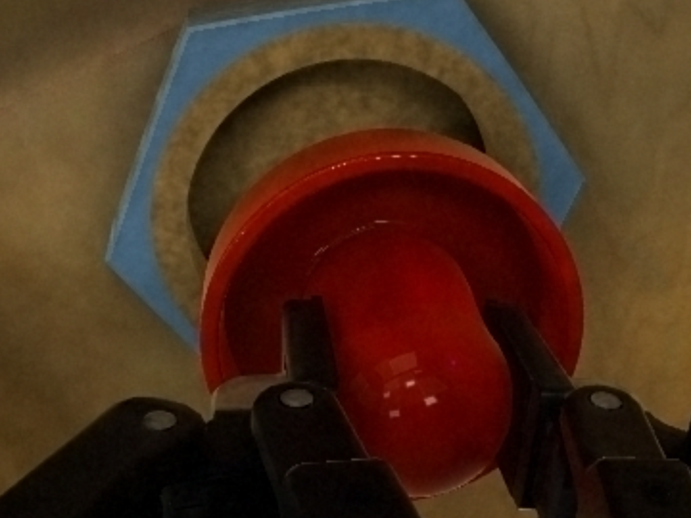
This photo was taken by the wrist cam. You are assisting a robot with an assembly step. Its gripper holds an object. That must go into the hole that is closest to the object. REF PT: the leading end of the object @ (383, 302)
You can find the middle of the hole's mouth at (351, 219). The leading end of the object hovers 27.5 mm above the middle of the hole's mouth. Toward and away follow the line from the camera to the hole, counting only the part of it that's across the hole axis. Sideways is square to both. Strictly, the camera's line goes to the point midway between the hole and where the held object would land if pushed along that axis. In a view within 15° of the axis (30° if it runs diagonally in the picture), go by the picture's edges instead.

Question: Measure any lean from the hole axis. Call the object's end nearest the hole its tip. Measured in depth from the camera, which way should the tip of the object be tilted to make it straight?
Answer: Toward the camera
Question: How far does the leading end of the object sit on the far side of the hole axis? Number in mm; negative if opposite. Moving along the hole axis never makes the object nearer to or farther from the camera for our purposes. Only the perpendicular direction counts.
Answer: 7.7
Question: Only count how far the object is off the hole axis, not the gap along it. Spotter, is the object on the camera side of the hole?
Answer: No
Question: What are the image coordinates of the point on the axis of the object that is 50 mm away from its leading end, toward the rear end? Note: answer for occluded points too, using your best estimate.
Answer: (425, 428)
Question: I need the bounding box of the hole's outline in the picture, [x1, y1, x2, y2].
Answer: [186, 59, 508, 360]
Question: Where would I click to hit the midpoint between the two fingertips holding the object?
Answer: (400, 344)
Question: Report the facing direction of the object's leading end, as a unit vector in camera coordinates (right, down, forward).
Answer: [-0.03, -0.39, 0.92]
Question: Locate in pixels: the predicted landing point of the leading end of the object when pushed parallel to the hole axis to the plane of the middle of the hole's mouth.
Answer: (362, 247)
